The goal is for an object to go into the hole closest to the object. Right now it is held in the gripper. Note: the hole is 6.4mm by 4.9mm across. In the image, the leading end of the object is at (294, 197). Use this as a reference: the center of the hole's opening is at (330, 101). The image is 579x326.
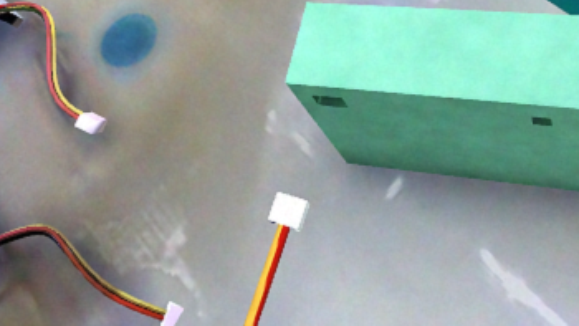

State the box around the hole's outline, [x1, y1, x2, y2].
[311, 95, 347, 107]
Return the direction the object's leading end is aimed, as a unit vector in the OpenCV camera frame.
[0.31, -0.81, 0.49]
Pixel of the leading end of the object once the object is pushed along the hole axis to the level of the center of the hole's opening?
(319, 94)
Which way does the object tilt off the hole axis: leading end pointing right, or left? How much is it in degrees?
6 degrees right
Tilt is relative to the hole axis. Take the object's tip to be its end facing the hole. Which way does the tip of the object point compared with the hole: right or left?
Right
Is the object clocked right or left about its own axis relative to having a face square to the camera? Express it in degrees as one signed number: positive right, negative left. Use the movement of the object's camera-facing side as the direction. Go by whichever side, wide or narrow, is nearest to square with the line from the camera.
-14
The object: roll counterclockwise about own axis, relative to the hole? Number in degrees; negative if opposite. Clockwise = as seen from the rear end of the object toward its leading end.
-10
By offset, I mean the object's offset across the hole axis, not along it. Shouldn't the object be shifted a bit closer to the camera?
No
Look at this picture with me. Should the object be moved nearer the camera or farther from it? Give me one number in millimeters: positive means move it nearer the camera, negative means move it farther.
-2.5 mm
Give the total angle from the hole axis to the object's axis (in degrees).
6
